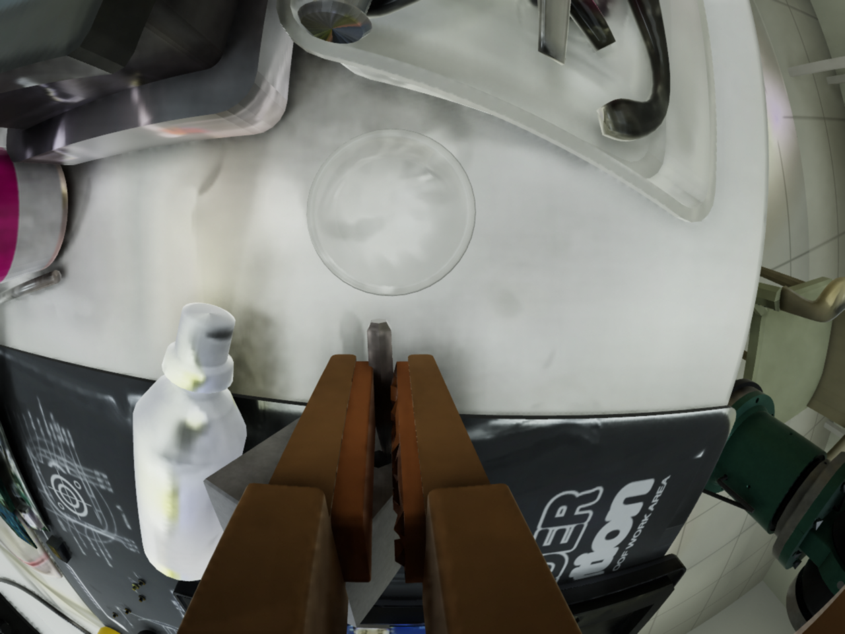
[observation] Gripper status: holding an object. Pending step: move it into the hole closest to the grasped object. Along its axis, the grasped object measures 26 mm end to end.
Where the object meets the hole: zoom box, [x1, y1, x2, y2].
[280, 320, 490, 530]
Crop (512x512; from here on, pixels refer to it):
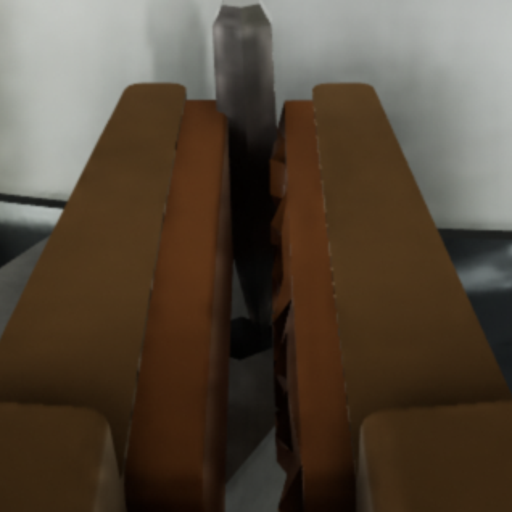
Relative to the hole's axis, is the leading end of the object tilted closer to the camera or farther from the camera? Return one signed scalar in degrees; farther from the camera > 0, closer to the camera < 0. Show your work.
Leading end at (261, 329)
20 mm back along its center line: (245, 90)
If it were straight, that would be at (248, 90)
The difference has a component of 0.5 px farther from the camera
At about 5.4 px/mm, that's 0.5 / 5.4 = 0.1 mm
Its rear end leans asin(0.1 / 20) = 0° that way
Final answer: 0
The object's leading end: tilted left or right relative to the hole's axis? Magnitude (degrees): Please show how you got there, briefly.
Leading end at (261, 329)
20 mm back along its center line: (245, 90)
If it were straight, that would be at (248, 90)
The difference has a component of 2.8 px left
At about 14.71 px/mm, that's 2.8 / 14.71 = 0.2 mm
Its rear end leans asin(0.2 / 20) = 1° that way, so its leading end points right
Final answer: 1° right
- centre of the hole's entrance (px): (240, 337)
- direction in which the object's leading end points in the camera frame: [0.01, 0.96, 0.26]
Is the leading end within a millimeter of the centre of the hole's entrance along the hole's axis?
yes
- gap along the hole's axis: 0.6 mm
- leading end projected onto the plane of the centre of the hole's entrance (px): (261, 336)
